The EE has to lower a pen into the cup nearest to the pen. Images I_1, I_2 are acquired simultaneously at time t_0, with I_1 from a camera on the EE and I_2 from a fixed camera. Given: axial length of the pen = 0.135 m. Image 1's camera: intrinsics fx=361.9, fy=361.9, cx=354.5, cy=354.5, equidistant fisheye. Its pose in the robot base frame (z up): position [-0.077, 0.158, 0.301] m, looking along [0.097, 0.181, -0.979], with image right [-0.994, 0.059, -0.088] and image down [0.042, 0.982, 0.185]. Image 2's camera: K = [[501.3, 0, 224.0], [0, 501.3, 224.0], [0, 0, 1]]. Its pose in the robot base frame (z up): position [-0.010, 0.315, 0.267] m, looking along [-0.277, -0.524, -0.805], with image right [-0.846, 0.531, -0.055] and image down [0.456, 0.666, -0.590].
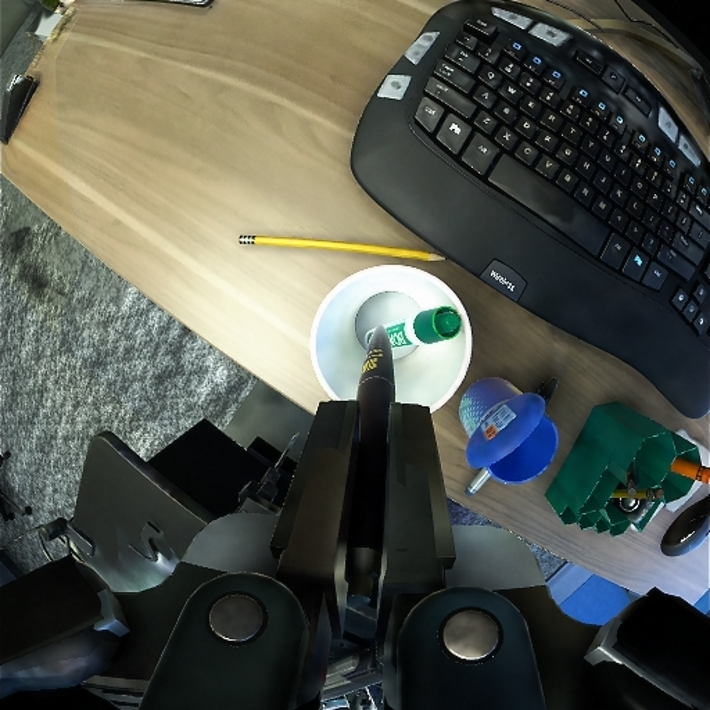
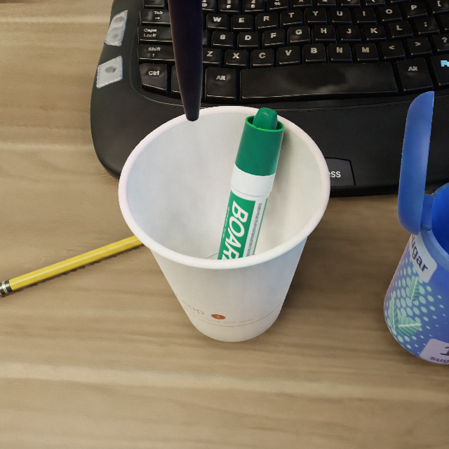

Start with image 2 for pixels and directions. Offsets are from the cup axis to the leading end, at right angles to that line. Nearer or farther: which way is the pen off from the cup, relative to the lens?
Farther
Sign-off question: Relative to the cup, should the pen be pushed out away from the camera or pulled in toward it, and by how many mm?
In toward the camera, 8.9 mm
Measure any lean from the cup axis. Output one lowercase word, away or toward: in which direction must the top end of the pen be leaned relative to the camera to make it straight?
away
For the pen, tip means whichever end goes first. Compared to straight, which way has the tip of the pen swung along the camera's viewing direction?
Away from the camera
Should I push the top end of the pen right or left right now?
Left
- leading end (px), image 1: (380, 330)
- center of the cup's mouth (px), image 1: (391, 347)
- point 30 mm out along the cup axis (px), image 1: (392, 357)
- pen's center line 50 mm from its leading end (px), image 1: (378, 368)
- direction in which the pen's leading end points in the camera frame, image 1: [0.08, -0.31, 0.95]
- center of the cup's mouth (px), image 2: (223, 176)
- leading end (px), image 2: (192, 116)
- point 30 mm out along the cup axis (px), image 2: (219, 122)
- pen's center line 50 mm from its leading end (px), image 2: (185, 3)
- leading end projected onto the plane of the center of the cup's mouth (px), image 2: (199, 163)
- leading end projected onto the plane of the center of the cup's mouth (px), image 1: (381, 324)
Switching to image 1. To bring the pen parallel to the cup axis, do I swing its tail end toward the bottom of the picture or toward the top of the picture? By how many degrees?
up, 8°
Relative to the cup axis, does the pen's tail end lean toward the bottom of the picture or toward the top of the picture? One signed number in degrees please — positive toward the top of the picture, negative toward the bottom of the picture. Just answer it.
-8
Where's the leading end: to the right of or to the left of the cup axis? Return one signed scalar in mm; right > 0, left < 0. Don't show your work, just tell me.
-5.6
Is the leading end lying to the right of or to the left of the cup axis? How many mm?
left, 5.6 mm
